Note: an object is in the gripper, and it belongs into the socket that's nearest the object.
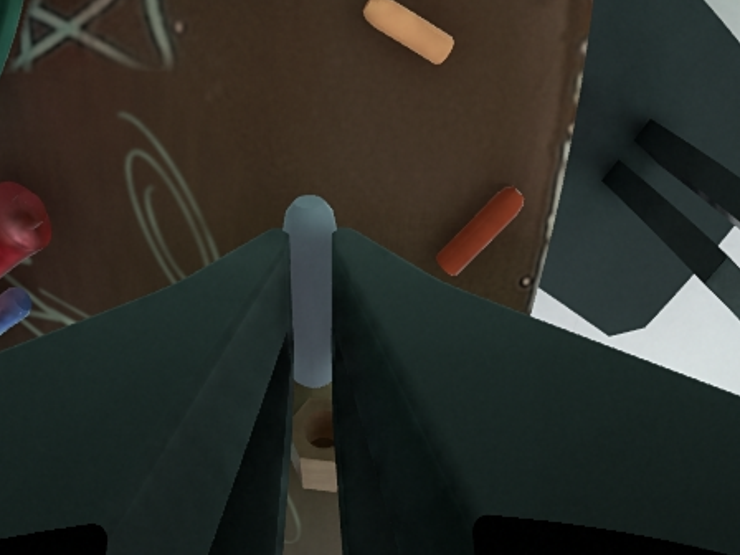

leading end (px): (314, 374)
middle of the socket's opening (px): (323, 429)
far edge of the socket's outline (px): (323, 410)
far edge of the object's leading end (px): (314, 359)
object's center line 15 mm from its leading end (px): (311, 290)
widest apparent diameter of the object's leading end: 46 px
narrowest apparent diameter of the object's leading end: 31 px
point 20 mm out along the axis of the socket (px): (324, 388)
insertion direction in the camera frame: [0.03, 0.63, 0.78]

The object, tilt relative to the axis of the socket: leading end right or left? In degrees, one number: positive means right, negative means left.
1

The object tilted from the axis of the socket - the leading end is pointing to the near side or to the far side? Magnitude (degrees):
23° to the near side

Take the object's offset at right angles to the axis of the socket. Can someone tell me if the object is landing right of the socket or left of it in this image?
It's landing left of it.

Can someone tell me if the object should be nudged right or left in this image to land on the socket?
It should be nudged right.
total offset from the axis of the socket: 1.6 mm
